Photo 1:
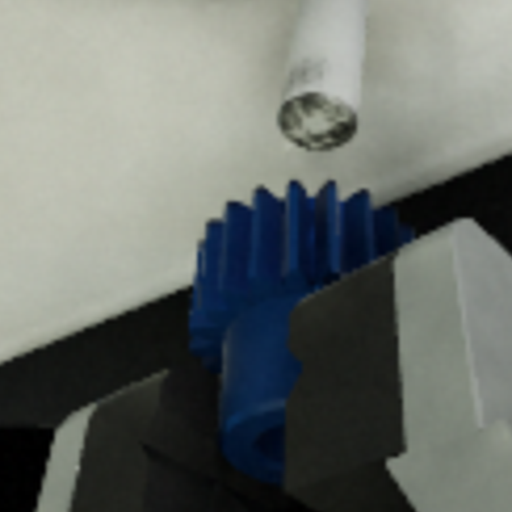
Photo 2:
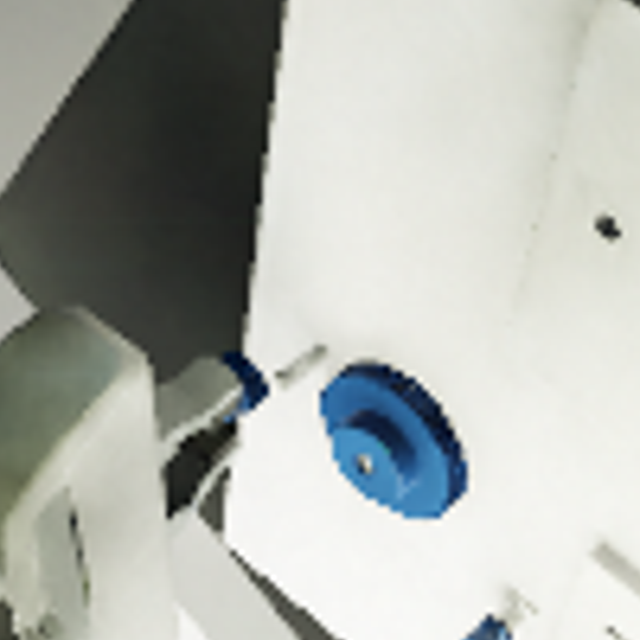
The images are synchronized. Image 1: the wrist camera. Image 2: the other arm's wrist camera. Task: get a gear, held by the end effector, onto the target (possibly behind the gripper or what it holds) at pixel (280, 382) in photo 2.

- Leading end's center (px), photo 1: (307, 257)
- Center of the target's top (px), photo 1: (316, 126)
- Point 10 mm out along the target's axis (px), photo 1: (305, 208)
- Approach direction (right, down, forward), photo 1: [0.13, -0.81, 0.57]
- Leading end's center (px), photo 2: (249, 373)
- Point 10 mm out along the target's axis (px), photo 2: (260, 397)
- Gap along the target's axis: 9 mm
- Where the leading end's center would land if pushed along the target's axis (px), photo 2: (267, 360)
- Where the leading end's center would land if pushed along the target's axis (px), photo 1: (316, 187)
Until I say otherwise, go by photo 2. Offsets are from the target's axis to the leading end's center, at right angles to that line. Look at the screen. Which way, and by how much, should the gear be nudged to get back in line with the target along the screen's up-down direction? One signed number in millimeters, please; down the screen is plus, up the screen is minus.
+9 mm
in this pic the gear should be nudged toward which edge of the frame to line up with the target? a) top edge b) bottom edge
b
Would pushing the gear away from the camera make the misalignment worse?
No
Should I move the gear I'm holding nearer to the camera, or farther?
I should move it farther.
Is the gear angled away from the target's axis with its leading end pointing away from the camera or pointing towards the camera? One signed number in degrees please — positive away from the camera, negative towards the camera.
-7
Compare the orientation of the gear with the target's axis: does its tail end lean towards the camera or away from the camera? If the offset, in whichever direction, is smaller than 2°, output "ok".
Away
